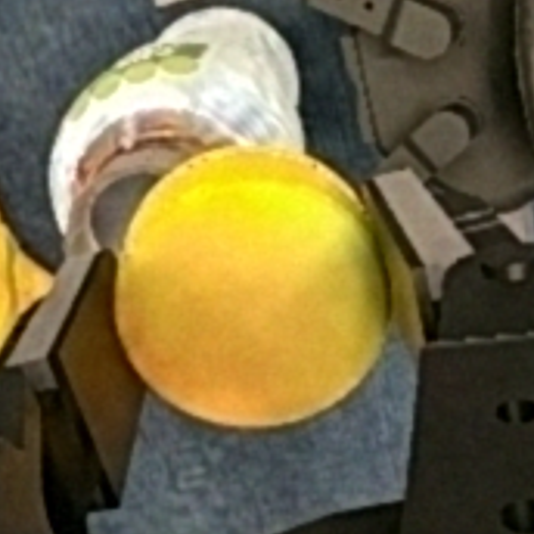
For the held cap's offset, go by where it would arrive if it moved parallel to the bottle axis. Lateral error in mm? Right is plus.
18 mm

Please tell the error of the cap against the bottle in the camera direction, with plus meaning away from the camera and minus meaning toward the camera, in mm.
-14 mm

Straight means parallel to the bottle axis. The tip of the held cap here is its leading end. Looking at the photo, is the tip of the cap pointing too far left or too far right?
It's pointing too far left.
